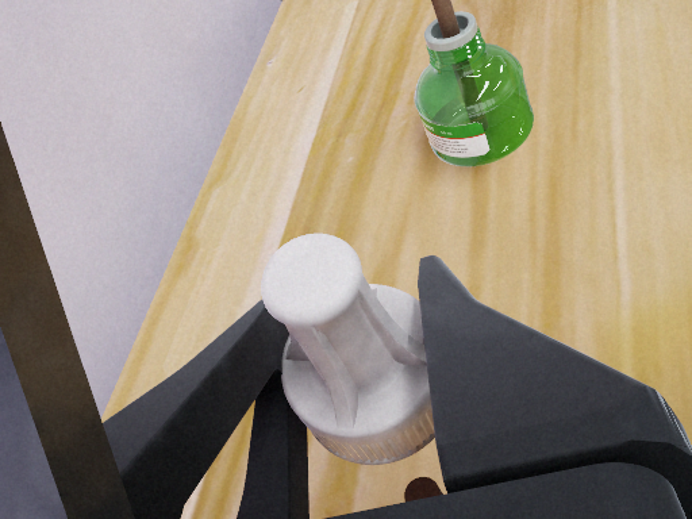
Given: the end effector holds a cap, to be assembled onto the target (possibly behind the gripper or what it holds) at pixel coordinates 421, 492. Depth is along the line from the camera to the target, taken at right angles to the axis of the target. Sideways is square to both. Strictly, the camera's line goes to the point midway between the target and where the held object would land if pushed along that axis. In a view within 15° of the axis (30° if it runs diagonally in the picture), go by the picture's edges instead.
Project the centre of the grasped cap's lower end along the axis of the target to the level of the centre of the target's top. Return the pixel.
(415, 447)
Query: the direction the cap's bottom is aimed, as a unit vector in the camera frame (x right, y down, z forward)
[0.28, 0.53, 0.80]
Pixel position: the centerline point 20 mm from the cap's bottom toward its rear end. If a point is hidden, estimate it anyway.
(348, 339)
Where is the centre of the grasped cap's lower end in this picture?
(378, 386)
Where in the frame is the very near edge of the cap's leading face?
(420, 450)
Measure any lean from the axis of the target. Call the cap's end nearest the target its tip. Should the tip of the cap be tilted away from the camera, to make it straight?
No
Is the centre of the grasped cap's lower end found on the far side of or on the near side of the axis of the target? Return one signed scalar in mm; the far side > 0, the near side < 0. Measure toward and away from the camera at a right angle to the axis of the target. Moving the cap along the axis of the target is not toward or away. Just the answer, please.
9
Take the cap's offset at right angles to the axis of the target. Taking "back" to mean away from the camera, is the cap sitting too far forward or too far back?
too far back
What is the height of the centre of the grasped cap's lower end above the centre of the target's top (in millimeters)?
23
